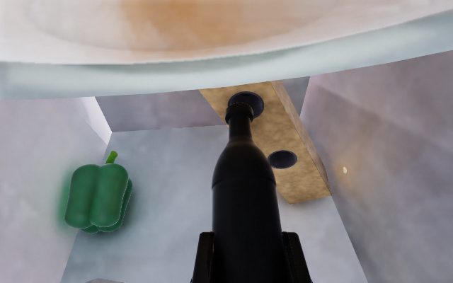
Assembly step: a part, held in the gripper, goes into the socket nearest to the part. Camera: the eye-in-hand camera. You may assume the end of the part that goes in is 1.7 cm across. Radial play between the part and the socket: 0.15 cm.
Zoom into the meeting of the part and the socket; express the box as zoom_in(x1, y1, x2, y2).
zoom_in(160, 60, 330, 230)
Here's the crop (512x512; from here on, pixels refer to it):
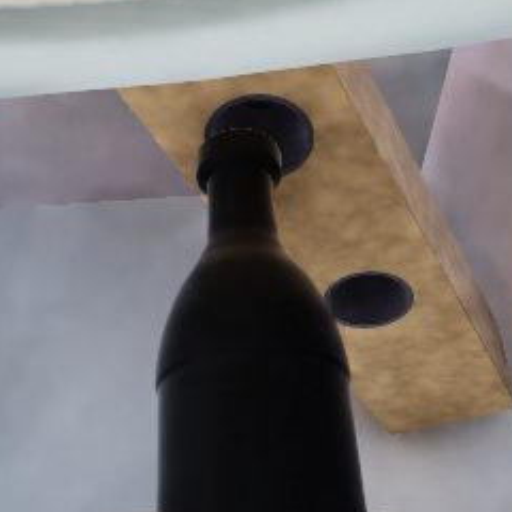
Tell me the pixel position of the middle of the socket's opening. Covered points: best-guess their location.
(258, 139)
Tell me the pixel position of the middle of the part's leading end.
(237, 154)
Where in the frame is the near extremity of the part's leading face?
(239, 125)
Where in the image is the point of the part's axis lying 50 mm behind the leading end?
(252, 387)
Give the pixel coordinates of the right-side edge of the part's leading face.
(280, 153)
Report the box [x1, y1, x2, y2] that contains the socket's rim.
[210, 99, 307, 176]
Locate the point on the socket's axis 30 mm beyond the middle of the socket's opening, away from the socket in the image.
(255, 245)
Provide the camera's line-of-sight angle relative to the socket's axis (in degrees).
39°
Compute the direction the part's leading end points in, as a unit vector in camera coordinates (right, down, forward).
[-0.02, -0.83, 0.56]
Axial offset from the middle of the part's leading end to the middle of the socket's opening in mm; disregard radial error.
5 mm
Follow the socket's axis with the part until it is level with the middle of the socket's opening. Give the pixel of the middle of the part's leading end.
(238, 137)
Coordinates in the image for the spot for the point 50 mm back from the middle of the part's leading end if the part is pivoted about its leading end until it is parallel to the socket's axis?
(225, 361)
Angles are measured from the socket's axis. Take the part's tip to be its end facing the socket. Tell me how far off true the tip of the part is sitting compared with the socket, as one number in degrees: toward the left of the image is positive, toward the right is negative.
5°
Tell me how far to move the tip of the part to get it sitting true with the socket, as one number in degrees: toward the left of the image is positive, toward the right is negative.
-5°
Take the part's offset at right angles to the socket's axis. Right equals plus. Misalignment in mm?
-4 mm
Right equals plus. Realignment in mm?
4 mm
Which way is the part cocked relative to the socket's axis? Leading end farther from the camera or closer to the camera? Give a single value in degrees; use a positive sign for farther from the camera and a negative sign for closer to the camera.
-9
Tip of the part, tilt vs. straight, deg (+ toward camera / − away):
9°
